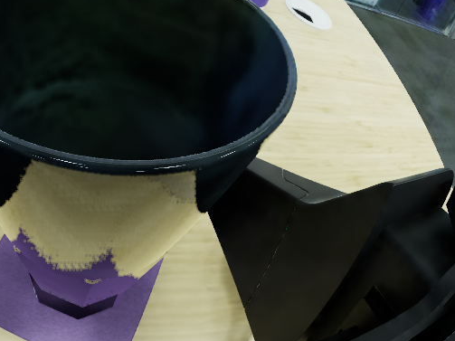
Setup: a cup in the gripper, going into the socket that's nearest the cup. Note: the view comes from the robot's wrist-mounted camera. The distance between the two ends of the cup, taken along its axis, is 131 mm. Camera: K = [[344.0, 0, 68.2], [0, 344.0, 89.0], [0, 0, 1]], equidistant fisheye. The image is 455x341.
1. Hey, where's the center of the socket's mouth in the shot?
[79, 267]

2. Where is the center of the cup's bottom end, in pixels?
[83, 256]

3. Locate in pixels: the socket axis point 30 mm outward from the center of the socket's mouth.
[83, 254]

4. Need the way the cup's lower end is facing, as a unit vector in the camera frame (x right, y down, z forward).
[-0.02, 0.74, 0.67]

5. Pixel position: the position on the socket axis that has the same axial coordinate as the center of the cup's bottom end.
[82, 256]

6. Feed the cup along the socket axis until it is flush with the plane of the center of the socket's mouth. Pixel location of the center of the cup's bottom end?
[80, 267]

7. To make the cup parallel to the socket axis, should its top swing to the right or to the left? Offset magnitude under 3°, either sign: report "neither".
neither

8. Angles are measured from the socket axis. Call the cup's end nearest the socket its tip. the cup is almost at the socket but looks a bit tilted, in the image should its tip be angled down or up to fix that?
its tip should be angled up.

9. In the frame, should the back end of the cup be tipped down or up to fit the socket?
down
